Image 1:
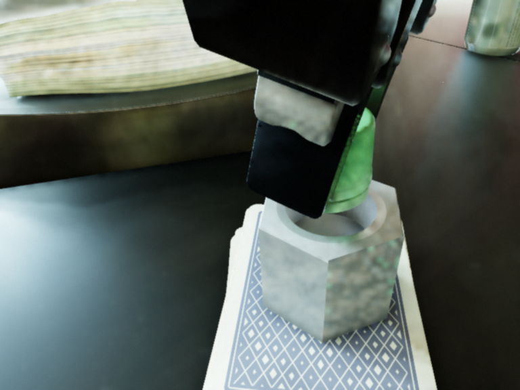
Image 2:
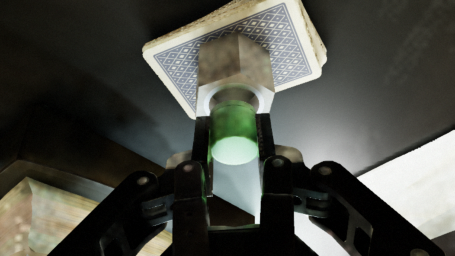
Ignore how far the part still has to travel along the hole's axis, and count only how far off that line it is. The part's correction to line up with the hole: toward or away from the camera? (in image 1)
Toward

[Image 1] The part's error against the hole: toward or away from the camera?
Away

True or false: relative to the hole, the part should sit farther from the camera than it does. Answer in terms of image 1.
False

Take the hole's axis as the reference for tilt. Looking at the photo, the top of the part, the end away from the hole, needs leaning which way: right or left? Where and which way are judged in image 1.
right

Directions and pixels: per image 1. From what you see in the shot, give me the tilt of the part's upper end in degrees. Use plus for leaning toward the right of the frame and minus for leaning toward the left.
-2°

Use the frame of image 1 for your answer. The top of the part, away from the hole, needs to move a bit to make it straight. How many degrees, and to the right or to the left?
2° to the right

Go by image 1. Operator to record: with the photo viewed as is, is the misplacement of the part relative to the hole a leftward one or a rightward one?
Leftward

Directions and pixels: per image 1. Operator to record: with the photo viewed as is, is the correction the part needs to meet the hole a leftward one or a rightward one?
Rightward
